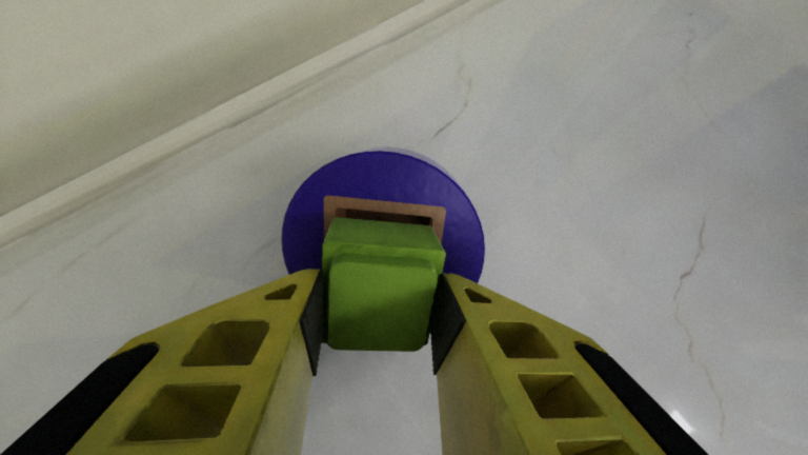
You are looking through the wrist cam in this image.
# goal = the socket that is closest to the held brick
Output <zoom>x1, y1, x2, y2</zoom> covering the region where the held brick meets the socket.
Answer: <zoom>290, 190, 460, 360</zoom>
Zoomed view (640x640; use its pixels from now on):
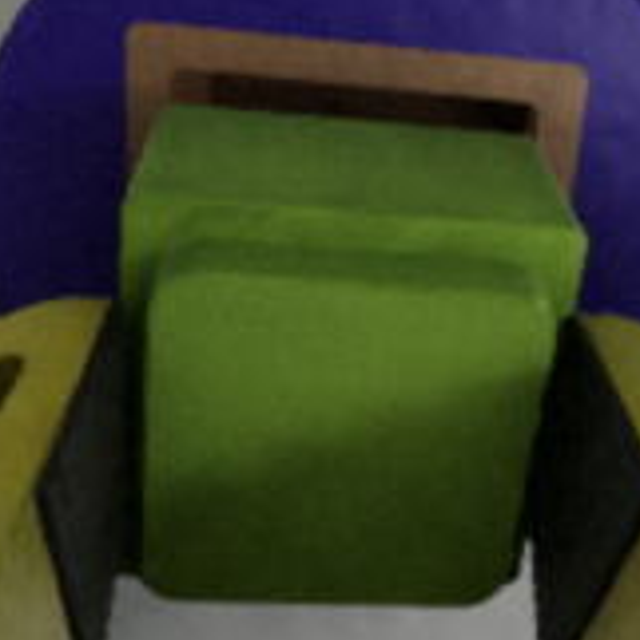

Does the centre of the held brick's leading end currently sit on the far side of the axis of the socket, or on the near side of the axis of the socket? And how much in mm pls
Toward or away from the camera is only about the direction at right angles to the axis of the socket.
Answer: far side, 0.2 mm

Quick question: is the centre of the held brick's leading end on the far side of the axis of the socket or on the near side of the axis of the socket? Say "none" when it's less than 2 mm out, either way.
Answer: none

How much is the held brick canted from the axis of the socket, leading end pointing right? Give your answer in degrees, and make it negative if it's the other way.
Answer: -9

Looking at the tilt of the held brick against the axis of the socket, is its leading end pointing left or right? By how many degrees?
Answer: left, 9°
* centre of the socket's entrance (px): (343, 251)
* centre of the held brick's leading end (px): (334, 284)
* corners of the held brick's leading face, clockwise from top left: (159, 101), (536, 134), (482, 439), (145, 424)
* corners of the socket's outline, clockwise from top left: (168, 66), (540, 103), (499, 418), (168, 382)
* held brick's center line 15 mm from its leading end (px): (338, 379)
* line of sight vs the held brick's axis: 29°
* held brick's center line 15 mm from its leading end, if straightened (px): (305, 377)
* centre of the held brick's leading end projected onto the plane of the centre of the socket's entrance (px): (343, 254)
